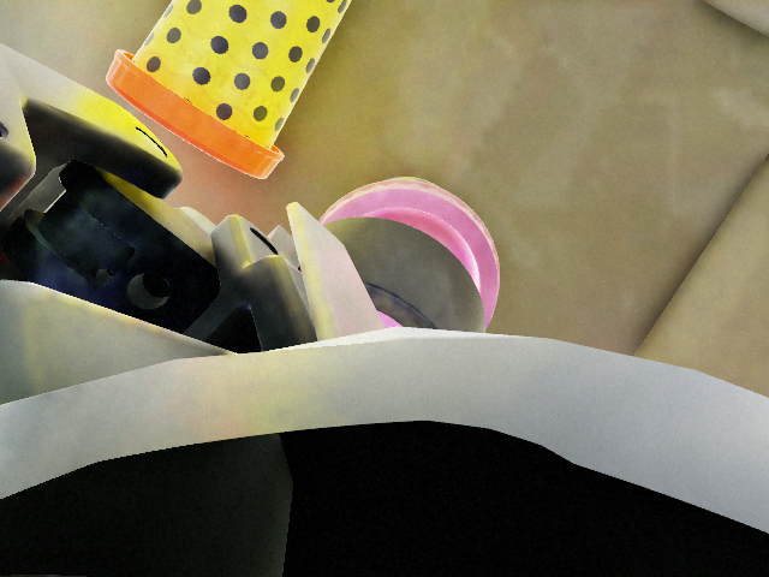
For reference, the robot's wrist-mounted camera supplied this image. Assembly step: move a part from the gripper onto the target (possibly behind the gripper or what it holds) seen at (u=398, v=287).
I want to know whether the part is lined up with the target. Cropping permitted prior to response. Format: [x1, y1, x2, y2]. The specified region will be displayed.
[210, 30, 630, 450]
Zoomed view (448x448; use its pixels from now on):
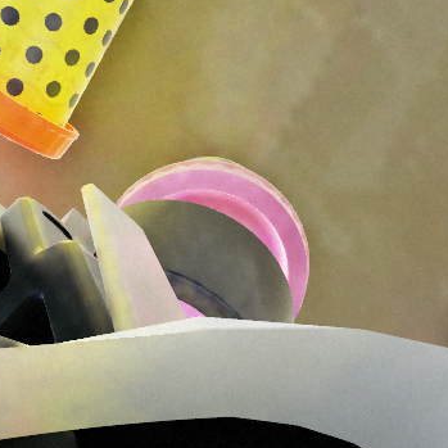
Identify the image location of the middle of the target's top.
[201, 275]
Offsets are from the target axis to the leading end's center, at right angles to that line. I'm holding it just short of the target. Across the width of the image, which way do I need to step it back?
To the right.
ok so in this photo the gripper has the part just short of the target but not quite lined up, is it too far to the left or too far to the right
too far to the left
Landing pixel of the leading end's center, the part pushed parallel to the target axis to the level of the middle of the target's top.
[187, 257]
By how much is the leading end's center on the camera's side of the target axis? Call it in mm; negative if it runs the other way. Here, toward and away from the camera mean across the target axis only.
+3.7
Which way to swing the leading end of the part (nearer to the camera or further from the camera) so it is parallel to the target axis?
further
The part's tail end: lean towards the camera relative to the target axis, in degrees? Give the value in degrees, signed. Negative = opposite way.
-12
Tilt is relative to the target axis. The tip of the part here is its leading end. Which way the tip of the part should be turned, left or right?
It should be turned to the left.
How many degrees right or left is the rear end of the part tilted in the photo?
9° left.
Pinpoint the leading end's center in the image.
[177, 305]
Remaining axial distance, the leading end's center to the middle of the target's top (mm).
33.0 mm
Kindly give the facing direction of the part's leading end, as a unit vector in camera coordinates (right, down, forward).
[0.24, -0.47, 0.85]
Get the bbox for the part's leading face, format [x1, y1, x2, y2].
[68, 198, 294, 400]
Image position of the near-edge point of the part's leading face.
[190, 199]
